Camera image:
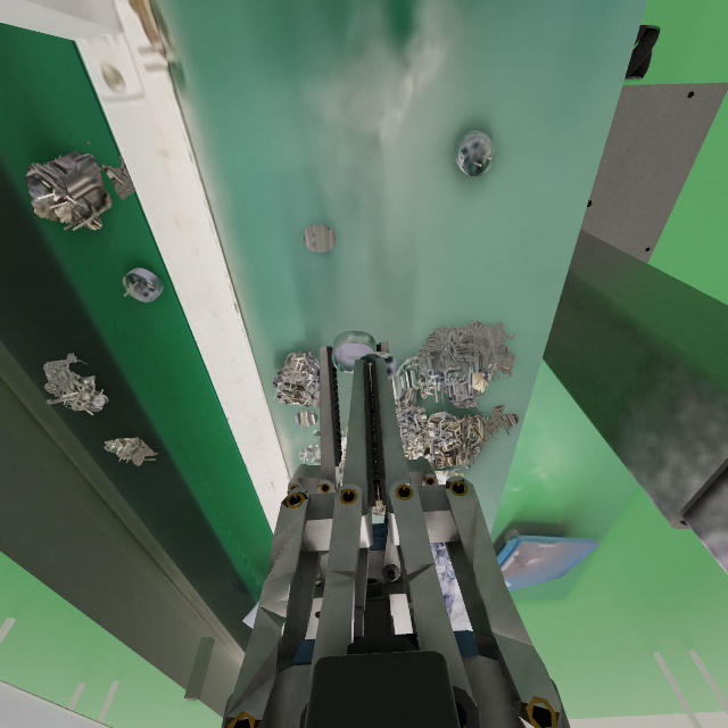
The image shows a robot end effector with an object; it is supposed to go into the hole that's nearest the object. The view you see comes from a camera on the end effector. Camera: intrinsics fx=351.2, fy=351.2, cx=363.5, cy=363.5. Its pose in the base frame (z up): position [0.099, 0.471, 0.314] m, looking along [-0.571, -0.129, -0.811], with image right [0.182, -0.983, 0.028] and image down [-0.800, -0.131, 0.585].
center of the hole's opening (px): (354, 358)
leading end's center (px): (377, 366)
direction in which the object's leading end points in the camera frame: [-0.02, -0.57, 0.82]
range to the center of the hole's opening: 20.7 cm
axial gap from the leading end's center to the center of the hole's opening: 6.9 mm
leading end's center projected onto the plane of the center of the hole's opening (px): (376, 359)
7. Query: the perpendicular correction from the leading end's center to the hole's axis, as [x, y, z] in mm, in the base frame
[-1.0, 13.0, 0.0]
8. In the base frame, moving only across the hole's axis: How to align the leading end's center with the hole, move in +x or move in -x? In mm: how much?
-x, 1.0 mm
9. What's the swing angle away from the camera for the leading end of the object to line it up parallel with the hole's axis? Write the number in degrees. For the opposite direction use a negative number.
-1
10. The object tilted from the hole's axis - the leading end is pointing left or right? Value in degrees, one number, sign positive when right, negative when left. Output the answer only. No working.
+1
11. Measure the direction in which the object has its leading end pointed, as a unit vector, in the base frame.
[-0.02, -0.02, -1.00]
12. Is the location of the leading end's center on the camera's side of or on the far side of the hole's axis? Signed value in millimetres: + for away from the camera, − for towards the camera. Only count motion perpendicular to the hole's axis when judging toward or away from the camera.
+2.0
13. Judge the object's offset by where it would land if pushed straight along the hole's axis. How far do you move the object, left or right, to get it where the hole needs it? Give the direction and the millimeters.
12.9 mm left
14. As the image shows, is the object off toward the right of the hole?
Yes
